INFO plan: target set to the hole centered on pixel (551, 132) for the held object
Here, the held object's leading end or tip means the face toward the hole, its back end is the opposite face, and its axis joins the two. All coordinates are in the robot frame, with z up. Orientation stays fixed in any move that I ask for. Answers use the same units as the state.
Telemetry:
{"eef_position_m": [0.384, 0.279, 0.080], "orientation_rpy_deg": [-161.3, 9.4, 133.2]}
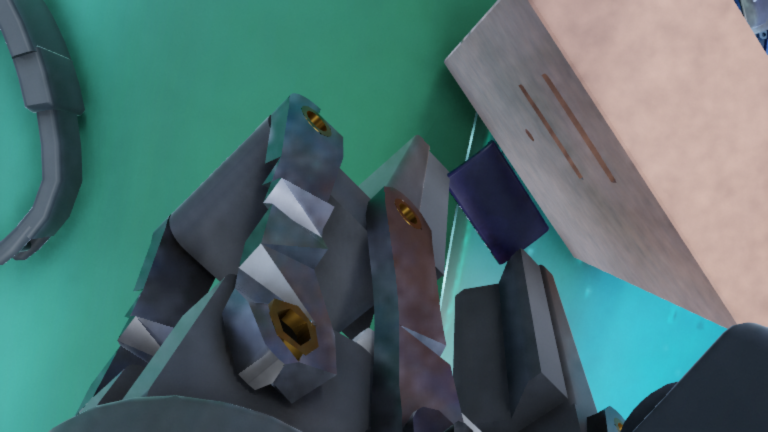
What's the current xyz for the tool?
[0.384, 0.279, 0.080]
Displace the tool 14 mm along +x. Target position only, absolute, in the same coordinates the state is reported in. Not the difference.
[0.398, 0.279, 0.080]
